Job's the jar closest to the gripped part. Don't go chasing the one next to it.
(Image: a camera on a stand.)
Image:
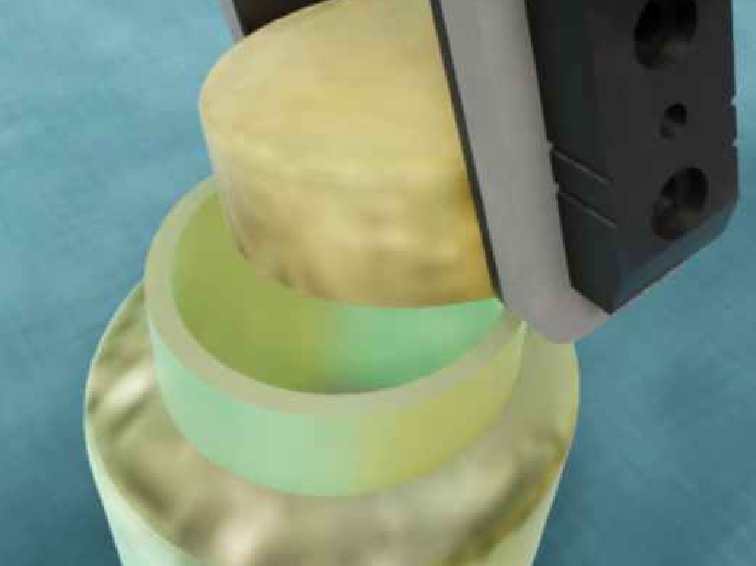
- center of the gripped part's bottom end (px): [439, 173]
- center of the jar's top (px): [347, 254]
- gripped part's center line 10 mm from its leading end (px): [430, 95]
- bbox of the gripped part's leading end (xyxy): [226, 81, 646, 309]
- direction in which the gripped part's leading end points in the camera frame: [0.06, 0.89, 0.45]
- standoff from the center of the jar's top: 7 mm
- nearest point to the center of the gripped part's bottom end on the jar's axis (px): [348, 206]
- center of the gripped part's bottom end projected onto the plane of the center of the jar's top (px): [435, 220]
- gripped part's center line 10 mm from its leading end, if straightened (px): [446, 103]
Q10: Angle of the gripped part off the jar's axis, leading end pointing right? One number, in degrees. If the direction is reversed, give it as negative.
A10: 10
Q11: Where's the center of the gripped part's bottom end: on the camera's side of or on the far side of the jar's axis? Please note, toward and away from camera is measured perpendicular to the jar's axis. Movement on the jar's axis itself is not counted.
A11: far side
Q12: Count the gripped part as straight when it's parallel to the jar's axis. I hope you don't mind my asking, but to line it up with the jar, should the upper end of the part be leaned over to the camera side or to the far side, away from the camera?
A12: Camera side
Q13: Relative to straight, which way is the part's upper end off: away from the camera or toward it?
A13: Its upper end is off away from the camera.
